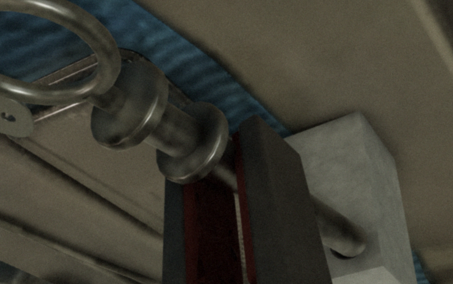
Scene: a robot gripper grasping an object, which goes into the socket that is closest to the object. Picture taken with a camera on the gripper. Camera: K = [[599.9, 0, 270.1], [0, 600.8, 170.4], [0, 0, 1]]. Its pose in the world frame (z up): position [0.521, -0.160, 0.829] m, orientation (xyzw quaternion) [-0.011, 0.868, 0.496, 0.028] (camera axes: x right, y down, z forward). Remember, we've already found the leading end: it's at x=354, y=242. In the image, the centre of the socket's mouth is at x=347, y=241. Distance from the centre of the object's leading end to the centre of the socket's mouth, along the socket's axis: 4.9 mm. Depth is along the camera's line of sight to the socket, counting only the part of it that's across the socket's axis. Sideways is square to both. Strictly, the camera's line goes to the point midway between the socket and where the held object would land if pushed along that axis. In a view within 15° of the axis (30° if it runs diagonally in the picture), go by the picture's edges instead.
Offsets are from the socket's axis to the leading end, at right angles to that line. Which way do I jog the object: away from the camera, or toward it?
away

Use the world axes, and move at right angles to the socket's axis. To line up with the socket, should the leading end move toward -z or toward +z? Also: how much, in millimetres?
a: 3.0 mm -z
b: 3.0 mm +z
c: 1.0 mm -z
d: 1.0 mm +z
a

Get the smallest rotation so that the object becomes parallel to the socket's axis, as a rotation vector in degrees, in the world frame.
[5, 3, -4]

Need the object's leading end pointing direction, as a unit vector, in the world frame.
[-0.55, 0.83, -0.10]

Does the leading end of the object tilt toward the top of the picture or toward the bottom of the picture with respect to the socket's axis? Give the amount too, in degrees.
Up, 7°

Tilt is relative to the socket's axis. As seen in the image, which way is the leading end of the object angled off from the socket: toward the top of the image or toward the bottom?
top
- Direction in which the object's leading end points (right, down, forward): [0.56, 0.36, 0.75]
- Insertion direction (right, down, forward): [0.49, 0.47, 0.73]
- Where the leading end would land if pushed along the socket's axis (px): x=360, y=248
